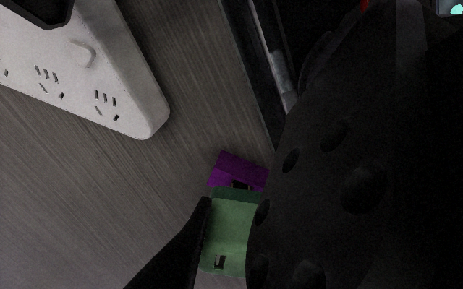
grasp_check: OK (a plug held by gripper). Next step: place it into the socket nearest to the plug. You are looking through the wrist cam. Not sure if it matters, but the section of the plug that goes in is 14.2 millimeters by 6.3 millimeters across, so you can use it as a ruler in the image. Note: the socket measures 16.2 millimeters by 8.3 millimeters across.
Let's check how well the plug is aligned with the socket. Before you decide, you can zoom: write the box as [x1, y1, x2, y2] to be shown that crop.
[170, 140, 290, 260]
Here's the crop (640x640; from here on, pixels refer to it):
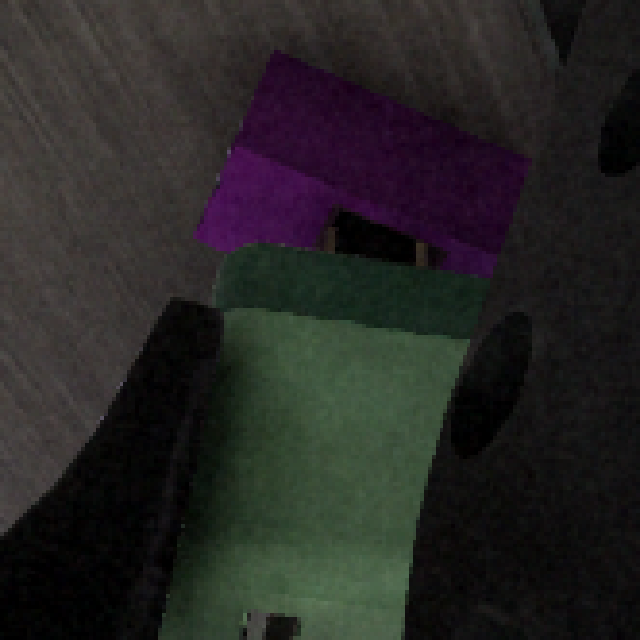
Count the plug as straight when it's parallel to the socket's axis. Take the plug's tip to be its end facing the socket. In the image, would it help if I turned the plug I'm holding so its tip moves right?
Yes
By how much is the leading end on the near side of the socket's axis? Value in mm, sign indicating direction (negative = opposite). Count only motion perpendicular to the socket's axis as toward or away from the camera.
5.7
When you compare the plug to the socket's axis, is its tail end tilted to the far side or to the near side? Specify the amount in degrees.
Near side, 2°
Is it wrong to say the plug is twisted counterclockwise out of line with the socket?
No
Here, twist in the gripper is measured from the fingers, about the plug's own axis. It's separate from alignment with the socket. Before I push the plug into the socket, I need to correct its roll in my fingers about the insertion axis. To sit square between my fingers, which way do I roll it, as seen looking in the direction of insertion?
Clockwise
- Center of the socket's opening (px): [380, 249]
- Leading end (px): [372, 248]
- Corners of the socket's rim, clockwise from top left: [341, 208], [440, 251], [418, 288], [321, 246]
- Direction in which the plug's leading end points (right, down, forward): [0.06, -0.48, 0.87]
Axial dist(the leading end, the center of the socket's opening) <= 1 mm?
No
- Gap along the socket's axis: 6.8 mm
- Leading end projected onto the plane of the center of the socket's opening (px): [379, 218]
